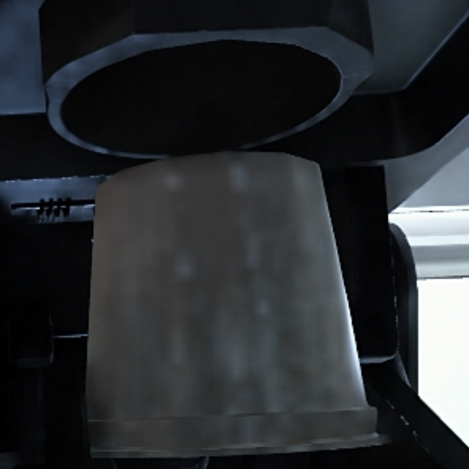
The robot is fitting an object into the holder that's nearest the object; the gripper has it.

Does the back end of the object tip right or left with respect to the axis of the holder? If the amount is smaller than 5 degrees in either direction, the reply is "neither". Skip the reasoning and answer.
neither

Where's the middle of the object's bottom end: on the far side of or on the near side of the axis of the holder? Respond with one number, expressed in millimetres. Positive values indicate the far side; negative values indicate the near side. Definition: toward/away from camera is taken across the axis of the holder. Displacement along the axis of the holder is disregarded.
+1

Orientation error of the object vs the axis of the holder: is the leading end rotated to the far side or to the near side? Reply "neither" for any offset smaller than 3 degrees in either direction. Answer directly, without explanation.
Near side

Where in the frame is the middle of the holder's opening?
(197, 102)

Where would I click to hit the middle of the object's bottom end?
(206, 178)

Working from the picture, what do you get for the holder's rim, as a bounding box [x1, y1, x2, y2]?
[61, 36, 339, 152]

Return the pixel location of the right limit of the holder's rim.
(339, 81)

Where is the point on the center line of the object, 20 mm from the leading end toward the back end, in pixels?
(214, 298)

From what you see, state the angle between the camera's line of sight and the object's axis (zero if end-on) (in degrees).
77.2

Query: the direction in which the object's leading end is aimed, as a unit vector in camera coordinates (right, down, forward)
[-0.05, -0.99, 0.09]

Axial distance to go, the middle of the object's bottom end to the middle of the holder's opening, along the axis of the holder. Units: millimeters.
13 mm

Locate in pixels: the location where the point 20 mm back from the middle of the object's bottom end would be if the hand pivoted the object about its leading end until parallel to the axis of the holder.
(219, 295)

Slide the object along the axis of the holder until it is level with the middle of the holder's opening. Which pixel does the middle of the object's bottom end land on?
(199, 104)
